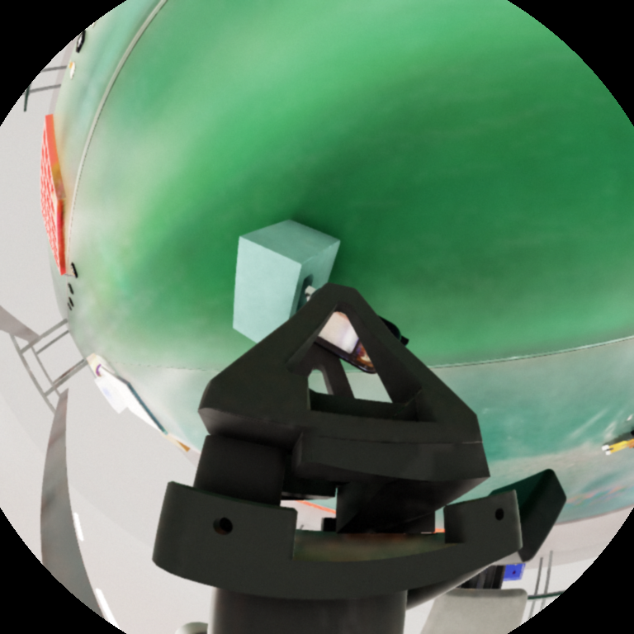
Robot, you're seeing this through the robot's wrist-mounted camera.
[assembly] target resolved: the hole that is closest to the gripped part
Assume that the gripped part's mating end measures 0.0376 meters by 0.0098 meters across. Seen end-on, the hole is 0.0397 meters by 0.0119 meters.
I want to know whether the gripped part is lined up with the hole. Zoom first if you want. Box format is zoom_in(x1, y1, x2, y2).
zoom_in(270, 240, 400, 370)
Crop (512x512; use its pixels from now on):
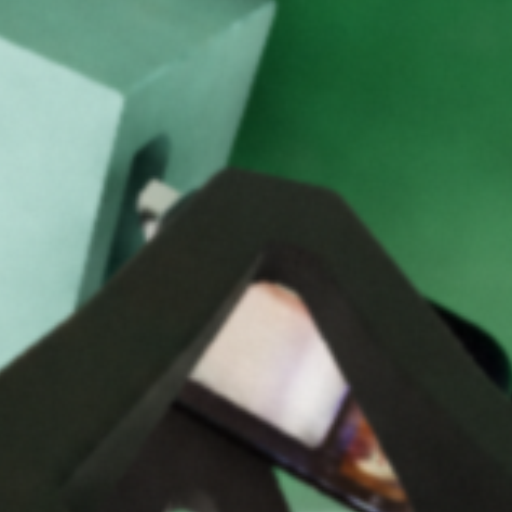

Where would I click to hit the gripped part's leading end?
[131, 265]

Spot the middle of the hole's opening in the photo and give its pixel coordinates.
[124, 261]

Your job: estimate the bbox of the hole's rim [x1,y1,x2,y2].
[79, 132, 170, 384]

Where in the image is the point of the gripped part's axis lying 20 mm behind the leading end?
[267, 340]

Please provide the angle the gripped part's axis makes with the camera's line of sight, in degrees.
73

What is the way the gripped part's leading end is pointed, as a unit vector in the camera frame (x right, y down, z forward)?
[-0.85, -0.47, 0.23]

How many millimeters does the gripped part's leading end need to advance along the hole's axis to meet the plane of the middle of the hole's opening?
2.6 mm

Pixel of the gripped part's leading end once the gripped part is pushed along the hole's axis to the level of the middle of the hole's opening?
[114, 255]

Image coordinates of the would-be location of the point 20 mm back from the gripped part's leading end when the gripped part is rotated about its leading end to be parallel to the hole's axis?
[269, 338]

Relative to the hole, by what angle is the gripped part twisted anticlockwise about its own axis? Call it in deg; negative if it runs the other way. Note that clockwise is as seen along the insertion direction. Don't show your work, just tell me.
15

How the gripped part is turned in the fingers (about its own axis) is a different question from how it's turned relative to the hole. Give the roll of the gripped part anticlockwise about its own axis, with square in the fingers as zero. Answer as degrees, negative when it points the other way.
9

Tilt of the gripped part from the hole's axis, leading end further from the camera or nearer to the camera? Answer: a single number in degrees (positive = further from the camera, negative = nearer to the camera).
0

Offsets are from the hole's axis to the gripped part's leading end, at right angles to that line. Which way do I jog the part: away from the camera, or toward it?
away

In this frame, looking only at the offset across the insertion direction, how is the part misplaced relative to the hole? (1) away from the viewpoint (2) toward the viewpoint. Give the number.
2
